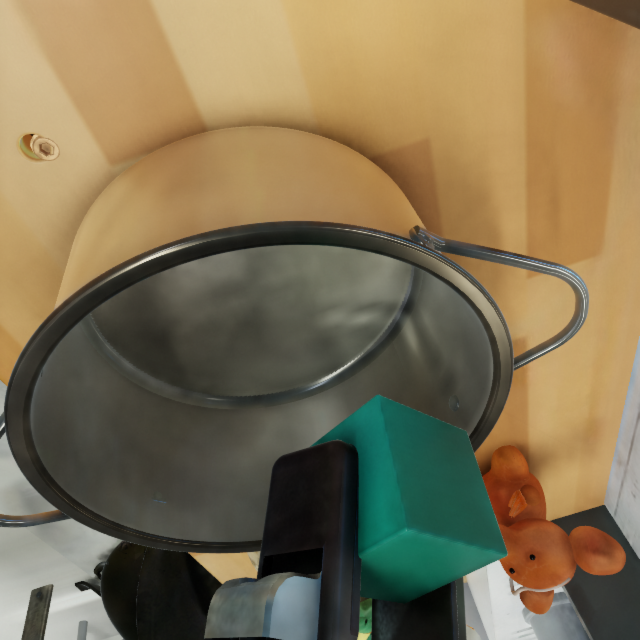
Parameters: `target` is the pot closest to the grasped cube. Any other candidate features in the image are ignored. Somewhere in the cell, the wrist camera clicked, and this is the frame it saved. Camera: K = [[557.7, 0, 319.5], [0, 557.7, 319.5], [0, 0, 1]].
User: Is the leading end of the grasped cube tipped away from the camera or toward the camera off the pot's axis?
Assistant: Toward
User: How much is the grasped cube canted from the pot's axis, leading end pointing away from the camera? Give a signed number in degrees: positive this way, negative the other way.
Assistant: -3
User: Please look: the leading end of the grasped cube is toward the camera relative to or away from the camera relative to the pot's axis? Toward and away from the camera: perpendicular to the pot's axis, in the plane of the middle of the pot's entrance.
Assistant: Toward
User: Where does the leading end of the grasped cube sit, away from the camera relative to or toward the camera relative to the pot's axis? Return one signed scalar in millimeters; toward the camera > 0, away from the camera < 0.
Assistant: 9.6
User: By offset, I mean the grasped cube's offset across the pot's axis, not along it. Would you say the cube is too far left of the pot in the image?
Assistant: No
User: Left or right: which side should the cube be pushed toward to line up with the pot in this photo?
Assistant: left
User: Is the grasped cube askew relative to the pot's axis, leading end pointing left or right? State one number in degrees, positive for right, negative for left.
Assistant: 5
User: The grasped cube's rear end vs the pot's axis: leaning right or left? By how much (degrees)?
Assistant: Left, 5 degrees
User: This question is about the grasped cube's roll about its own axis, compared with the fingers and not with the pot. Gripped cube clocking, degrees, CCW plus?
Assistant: +8°
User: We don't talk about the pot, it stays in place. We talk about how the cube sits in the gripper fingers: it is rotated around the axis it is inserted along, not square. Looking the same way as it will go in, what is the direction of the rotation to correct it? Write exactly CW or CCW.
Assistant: CW
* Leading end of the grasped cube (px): (379, 444)
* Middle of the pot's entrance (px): (278, 435)
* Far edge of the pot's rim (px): (312, 536)
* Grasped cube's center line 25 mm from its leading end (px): (401, 552)
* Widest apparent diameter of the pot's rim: 475 px
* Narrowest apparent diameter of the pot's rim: 292 px
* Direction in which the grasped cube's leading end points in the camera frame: [-0.11, -0.72, 0.69]
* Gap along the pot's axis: 16.1 mm
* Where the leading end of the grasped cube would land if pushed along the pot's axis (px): (363, 392)
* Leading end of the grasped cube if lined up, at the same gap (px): (287, 489)
